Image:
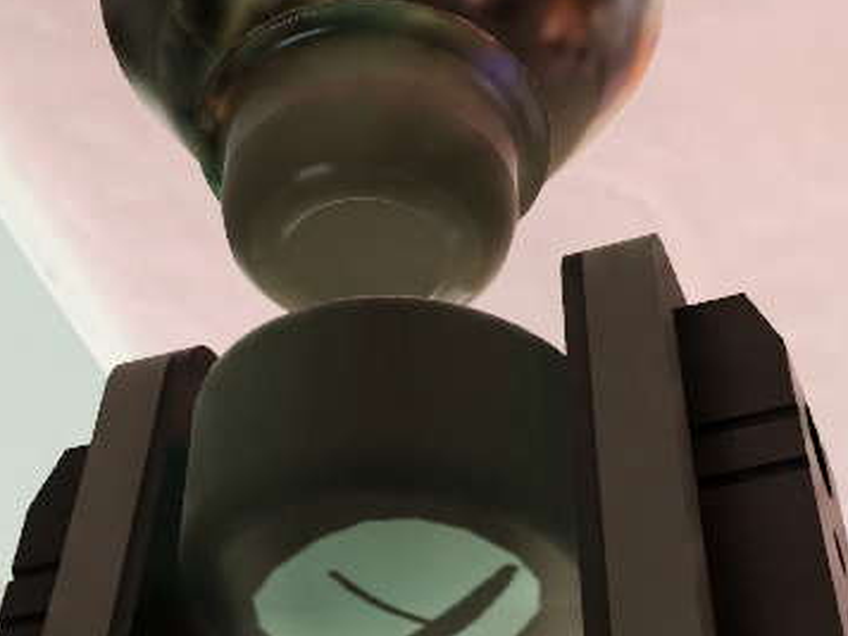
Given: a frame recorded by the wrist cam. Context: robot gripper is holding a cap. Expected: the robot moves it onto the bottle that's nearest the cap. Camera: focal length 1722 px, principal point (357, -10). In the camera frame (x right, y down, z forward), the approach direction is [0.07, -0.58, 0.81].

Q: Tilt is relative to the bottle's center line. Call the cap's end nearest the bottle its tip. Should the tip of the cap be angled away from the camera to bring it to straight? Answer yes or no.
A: yes
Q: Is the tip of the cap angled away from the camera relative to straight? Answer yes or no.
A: no
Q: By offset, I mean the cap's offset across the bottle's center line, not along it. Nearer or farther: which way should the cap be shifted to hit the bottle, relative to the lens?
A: Farther
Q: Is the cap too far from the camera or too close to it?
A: Too close to the camera, by 6.3 mm.
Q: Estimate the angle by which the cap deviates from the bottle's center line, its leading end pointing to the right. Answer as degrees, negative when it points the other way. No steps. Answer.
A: -0.9
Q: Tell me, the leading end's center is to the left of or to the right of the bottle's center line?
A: Right
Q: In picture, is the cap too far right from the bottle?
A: Yes
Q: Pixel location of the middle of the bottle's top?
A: (364, 258)
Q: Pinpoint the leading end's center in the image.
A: (402, 418)
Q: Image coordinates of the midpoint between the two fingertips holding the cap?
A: (419, 444)
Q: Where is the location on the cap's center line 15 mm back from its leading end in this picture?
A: (394, 603)
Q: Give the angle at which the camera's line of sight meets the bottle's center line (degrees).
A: 44.5°
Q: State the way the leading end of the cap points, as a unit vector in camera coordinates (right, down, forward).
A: [0.06, -0.60, 0.80]
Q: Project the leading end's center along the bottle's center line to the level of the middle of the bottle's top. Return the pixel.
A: (415, 207)
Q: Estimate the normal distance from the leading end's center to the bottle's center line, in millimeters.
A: 7.4 mm
